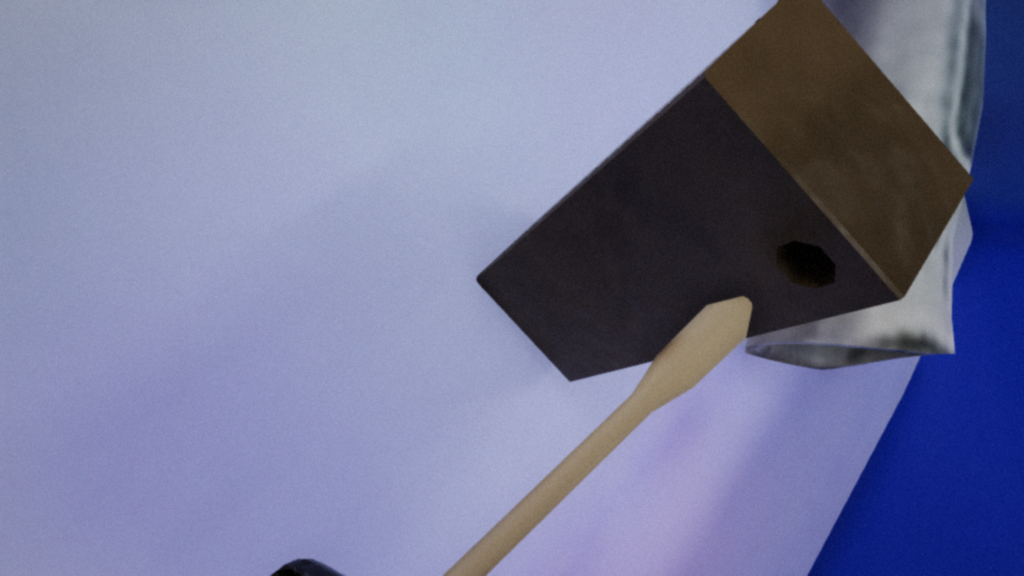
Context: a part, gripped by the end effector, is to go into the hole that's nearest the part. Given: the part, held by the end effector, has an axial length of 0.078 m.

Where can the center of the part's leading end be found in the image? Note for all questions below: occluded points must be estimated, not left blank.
(745, 302)
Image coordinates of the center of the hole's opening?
(804, 265)
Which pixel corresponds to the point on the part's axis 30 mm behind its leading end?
(530, 511)
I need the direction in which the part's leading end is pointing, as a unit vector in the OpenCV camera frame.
[0.74, -0.61, 0.28]
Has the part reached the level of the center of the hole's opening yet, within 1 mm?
No
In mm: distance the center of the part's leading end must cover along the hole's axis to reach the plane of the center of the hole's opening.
3.3 mm
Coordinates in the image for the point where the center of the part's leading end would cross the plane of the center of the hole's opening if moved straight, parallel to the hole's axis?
(761, 281)
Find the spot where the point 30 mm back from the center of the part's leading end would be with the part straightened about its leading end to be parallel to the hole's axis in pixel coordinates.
(565, 539)
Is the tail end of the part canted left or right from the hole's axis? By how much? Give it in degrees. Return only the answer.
Left, 7°
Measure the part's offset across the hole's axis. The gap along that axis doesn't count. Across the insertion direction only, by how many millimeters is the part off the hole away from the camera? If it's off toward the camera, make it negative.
+5.4 mm
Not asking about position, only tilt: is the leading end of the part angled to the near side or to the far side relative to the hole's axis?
Near side
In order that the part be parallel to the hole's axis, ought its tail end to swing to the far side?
No
